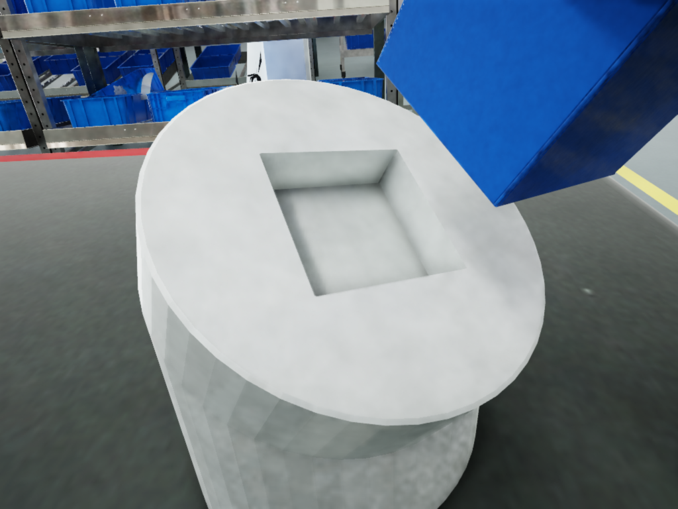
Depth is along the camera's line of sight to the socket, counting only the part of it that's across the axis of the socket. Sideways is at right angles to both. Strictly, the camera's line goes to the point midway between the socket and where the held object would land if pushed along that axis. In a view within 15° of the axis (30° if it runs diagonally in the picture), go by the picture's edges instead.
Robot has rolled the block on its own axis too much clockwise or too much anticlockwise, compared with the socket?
anticlockwise
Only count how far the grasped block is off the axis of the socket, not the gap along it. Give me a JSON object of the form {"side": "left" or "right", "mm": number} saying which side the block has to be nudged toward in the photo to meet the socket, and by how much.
{"side": "left", "mm": 16.1}
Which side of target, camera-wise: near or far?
Far.
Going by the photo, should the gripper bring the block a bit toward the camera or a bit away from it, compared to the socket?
A bit toward the camera, 14.9 mm.
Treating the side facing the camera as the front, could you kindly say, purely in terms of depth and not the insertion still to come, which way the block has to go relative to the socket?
Toward the front
